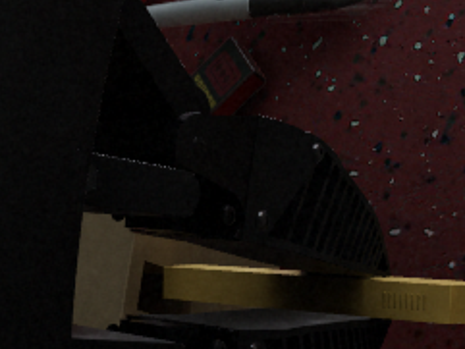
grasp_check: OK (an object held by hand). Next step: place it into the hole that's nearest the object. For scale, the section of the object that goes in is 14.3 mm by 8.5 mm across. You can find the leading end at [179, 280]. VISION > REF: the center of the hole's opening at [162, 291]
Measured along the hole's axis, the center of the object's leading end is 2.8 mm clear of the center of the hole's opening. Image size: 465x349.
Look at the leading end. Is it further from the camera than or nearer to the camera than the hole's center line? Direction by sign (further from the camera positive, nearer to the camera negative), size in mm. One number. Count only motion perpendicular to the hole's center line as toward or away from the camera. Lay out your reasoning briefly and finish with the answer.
Leading end at [179, 280], hole at [162, 291]
Gap along the axis ≈ 2.8 mm
Pushed straight in, it lands at [172, 280]
Its miss has a component of 8.4 px further from the camera
Scale that way ≈ 2.32 px/mm
Offset = 8.4 / 2.32 = 3.6 mm
Answer: 3.6

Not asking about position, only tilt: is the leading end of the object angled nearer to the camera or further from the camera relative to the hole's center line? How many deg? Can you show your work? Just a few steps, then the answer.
Leading end at [179, 280]
50 mm back along its center line: [325, 292]
If it were straight, that would be at [329, 288]
The difference has a component of 4.3 px nearer to the camera
At about 2.02 px/mm, that's 4.3 / 2.02 = 2.1 mm
Its rear end leans asin(2.1 / 50) = 2° that way, so its leading end points further from the camera
Answer: 2° further

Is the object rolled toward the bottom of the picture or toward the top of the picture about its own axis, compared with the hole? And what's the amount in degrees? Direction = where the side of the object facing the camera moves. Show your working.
Across its leading end, its midline runs from [179, 296] to [179, 265]
Matched to the hole, that would run from [176, 296] to [181, 265]
So it's rolled about 14° toward the bottom of the picture
Answer: 14° down

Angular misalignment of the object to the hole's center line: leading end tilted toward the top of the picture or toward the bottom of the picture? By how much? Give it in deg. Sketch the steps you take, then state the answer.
Leading end at [179, 280]
50 mm back along its center line: [325, 292]
If it were straight, that would be at [329, 288]
The difference has a component of 3.4 px toward the bottom of the picture
At about 4.12 px/mm, that's 3.4 / 4.12 = 0.8 mm
Its rear end leans asin(0.8 / 50) = 1° that way, so its leading end points toward the top of the picture
Answer: 1° up

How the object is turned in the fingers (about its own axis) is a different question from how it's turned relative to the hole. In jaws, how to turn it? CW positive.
+6°

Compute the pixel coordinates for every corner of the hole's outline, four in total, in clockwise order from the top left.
[144, 260], [187, 274], [180, 321], [136, 310]
